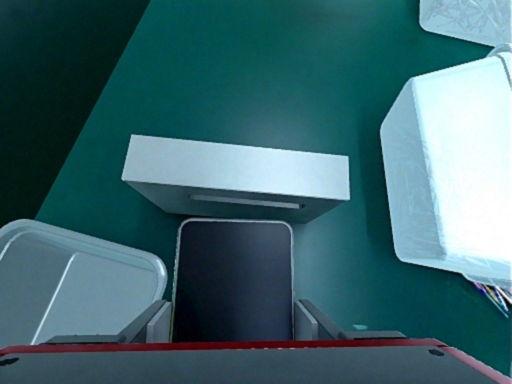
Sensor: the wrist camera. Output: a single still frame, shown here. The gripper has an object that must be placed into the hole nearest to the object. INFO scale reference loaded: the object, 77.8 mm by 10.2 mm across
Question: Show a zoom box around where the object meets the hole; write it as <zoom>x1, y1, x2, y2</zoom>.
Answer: <zoom>80, 134, 330, 384</zoom>
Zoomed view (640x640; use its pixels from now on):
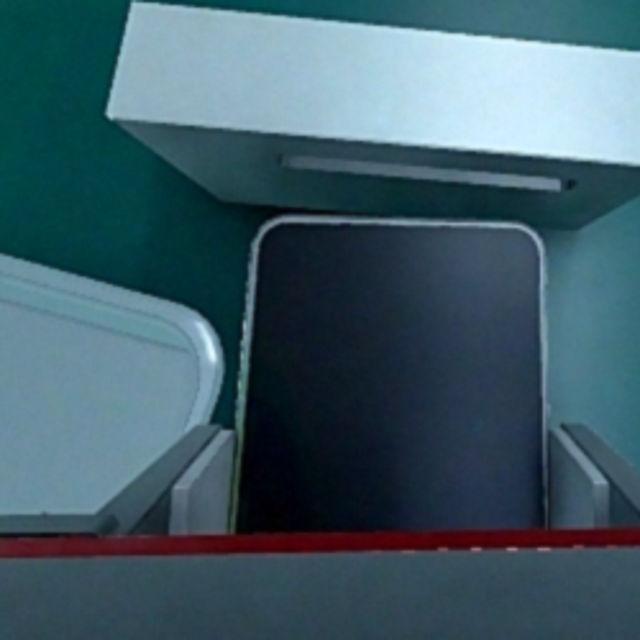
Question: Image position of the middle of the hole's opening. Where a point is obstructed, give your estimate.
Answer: (426, 173)
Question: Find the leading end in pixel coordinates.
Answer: (402, 218)
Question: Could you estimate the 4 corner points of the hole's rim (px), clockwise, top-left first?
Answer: (270, 153), (581, 181), (568, 191), (279, 166)
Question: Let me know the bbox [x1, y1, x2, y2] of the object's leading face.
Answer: [271, 213, 526, 223]
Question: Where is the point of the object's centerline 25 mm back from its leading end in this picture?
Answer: (399, 313)
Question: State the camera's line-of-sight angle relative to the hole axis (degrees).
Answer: 76
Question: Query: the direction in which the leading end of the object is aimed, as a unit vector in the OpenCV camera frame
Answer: [0.01, -0.97, 0.24]
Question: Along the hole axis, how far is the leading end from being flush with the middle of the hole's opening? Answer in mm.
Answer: 11.8 mm
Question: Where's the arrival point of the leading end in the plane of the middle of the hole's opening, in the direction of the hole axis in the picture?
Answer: (406, 176)
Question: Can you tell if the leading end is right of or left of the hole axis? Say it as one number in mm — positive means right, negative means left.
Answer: -5.6
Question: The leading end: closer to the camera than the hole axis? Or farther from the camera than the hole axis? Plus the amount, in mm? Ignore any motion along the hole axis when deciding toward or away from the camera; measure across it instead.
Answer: Hard to tell from this view: somewhere between 2.0 mm farther and 15.0 mm farther. A closer look or another angle would help.
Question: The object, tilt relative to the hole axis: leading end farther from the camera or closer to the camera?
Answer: Closer
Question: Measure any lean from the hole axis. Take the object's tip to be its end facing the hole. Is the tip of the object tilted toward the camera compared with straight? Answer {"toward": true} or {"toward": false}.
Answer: {"toward": true}
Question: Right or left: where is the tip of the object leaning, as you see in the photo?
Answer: left
